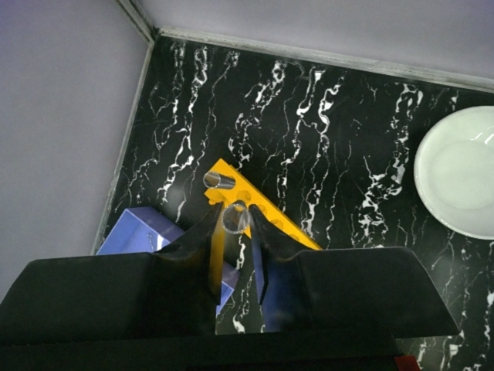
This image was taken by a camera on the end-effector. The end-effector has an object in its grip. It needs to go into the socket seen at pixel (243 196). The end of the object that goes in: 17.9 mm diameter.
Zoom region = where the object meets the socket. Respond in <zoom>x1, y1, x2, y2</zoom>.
<zoom>200, 160, 300, 260</zoom>
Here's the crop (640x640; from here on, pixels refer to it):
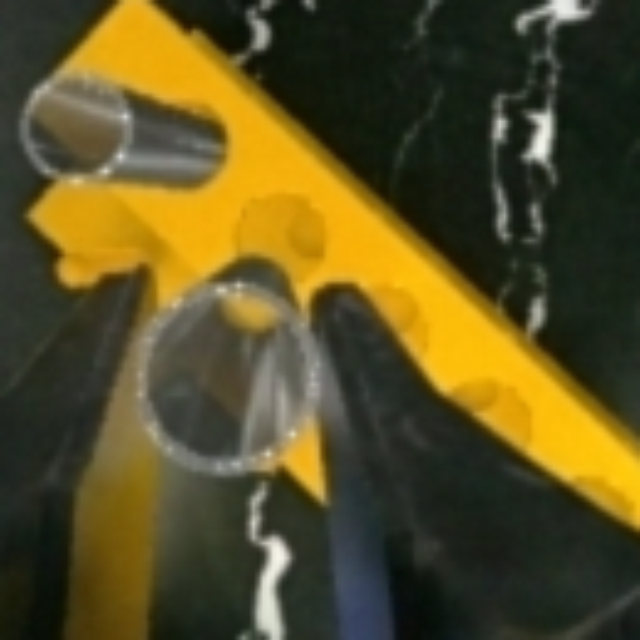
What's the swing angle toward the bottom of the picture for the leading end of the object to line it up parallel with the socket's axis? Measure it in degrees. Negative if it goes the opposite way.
0
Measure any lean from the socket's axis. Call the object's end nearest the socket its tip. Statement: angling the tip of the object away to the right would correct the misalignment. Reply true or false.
true
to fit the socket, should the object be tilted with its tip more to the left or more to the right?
right
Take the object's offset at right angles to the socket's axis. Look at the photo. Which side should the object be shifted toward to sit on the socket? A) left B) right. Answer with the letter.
B
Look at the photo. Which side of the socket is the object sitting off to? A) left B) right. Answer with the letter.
A
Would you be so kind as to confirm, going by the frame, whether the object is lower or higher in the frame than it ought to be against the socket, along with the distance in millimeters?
Lower, 13.0 mm
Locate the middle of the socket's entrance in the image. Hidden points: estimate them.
[280, 236]
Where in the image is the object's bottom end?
[254, 293]
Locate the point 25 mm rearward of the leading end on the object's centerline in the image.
[252, 298]
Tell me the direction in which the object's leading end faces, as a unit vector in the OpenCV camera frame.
[-0.02, 0.05, 1.00]
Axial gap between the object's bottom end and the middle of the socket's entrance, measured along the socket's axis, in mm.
Can't tell exactly from nearly end-on: probably 0 to 8 mm. A side view would help.
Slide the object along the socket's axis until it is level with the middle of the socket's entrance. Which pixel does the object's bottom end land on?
[255, 292]
